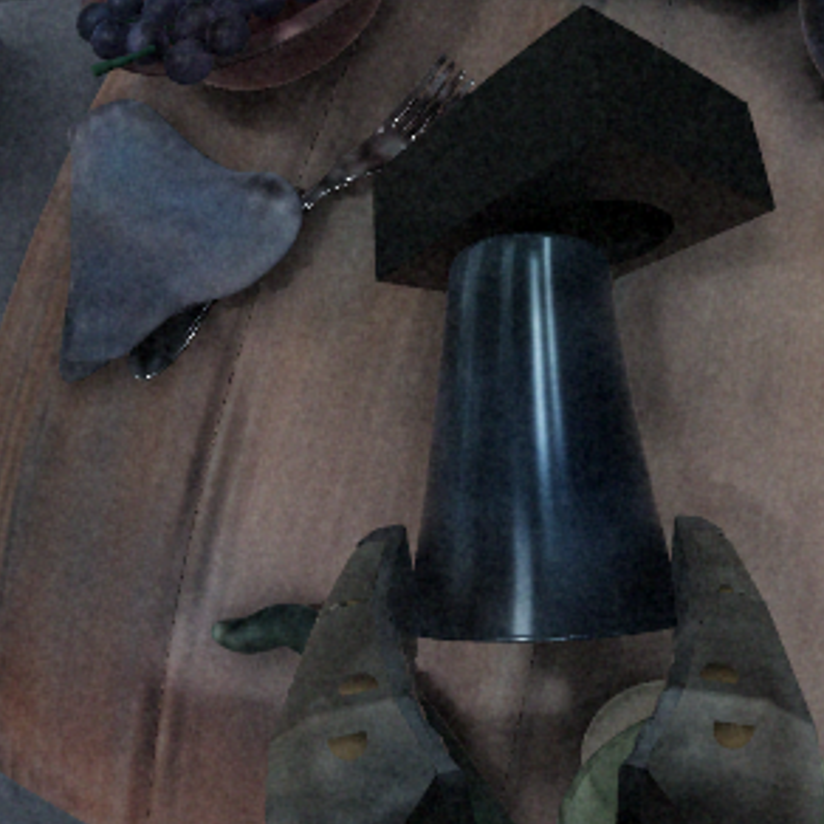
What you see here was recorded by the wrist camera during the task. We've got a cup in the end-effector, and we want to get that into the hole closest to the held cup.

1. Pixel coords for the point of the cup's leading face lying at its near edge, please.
(521, 228)

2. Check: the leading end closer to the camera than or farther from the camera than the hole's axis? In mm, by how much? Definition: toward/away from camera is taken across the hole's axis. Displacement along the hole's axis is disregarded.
Hard to tell from this view: somewhere between 11 mm closer and 1 mm closer. I'd look again from closer, or from another side.

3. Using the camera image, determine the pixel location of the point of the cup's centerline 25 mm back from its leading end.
(531, 342)

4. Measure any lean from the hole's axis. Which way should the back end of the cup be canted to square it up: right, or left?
It should be canted right.

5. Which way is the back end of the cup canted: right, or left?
It's canted left.

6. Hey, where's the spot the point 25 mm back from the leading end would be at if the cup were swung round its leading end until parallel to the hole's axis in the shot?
(539, 343)

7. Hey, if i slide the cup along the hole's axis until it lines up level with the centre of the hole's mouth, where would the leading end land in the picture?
(527, 244)

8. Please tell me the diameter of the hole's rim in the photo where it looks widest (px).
172

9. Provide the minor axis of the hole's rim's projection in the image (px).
67

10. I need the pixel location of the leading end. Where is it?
(529, 264)

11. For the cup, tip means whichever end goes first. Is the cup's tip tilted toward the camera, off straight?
No.

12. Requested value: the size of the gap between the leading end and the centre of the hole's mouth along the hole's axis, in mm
7

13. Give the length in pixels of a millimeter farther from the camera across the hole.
1.2

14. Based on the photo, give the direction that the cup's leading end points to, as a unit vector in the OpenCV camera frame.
[-0.05, -0.95, 0.32]

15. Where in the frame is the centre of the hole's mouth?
(588, 239)

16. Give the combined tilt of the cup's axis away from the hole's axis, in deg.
6
